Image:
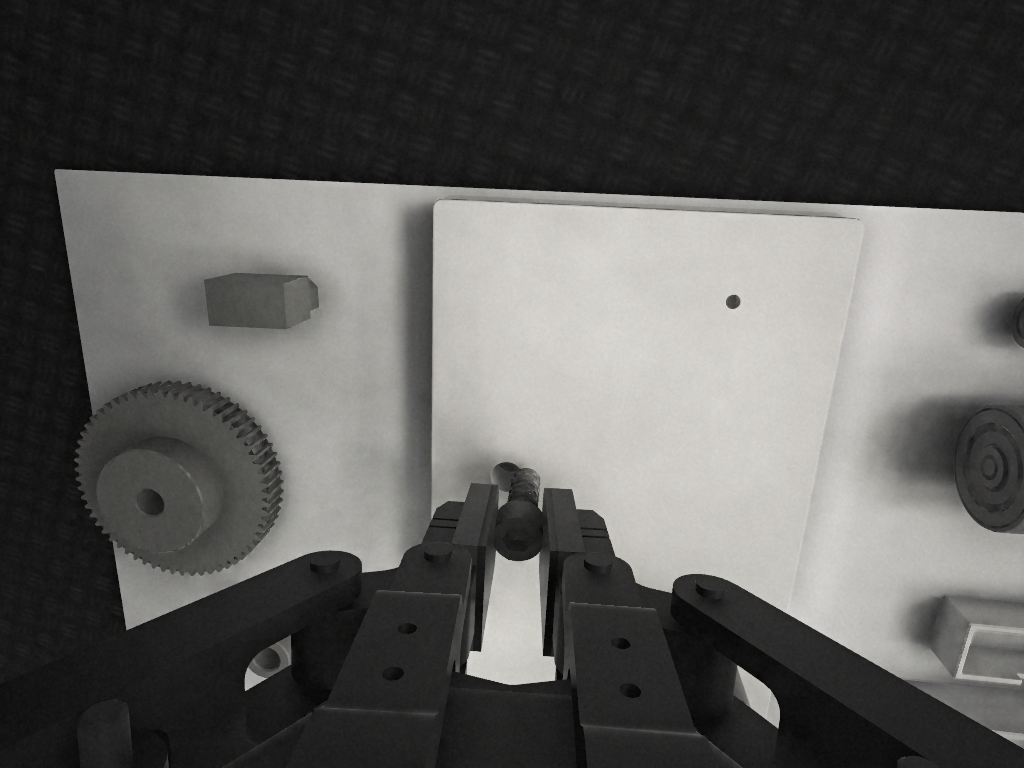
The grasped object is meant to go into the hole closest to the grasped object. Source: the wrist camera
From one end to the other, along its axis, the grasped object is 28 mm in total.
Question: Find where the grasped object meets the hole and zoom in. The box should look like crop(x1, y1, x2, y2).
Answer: crop(470, 430, 610, 570)
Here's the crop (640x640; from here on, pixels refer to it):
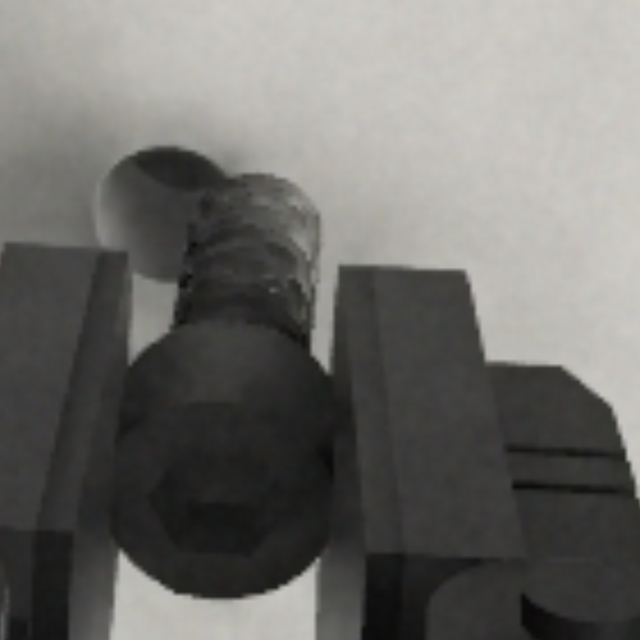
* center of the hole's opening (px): [167, 216]
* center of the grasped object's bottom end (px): [256, 229]
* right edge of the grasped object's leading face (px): [321, 242]
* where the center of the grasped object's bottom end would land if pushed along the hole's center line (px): [261, 201]
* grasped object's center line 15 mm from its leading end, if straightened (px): [235, 346]
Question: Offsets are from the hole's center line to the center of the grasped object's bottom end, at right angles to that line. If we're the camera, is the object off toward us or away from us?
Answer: toward us
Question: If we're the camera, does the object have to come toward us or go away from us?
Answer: away from us
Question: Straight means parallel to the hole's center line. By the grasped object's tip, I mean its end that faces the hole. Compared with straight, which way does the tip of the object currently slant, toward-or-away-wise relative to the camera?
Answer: Toward the camera
